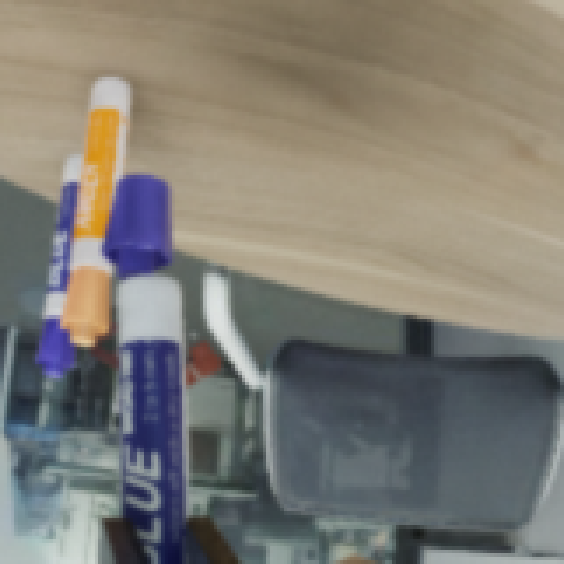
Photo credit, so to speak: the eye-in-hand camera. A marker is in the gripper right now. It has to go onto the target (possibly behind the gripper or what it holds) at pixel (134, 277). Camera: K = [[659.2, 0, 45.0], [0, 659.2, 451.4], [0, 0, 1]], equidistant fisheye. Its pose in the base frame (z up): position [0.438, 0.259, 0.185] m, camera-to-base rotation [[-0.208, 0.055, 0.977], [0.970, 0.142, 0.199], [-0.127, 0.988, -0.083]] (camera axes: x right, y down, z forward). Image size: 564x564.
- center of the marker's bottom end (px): [148, 286]
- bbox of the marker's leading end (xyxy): [117, 274, 179, 297]
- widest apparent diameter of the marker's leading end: 62 px
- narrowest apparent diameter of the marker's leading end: 23 px
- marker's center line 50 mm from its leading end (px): [154, 471]
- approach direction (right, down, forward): [0.13, -0.99, 0.08]
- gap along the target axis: 2.2 mm
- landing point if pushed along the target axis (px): [149, 279]

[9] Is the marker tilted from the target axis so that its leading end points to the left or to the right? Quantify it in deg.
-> left, 7°

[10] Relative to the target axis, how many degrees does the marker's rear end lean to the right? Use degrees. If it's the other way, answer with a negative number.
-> 7

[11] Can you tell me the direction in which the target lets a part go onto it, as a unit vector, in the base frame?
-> [0.00, 0.00, -1.00]

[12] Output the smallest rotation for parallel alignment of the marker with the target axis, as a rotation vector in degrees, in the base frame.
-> [6, 4, 0]

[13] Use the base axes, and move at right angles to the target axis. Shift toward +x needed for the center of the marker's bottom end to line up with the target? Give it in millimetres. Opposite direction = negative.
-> 1.6

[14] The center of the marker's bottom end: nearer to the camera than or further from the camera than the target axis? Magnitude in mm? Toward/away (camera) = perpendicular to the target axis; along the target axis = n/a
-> Unclear from this view: somewhere between 10.0 mm nearer and 2.0 mm further. A closer look or another angle would help.

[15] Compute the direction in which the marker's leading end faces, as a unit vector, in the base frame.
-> [0.07, -0.11, -0.99]

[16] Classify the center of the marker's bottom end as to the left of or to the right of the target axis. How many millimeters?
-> right, 4.0 mm
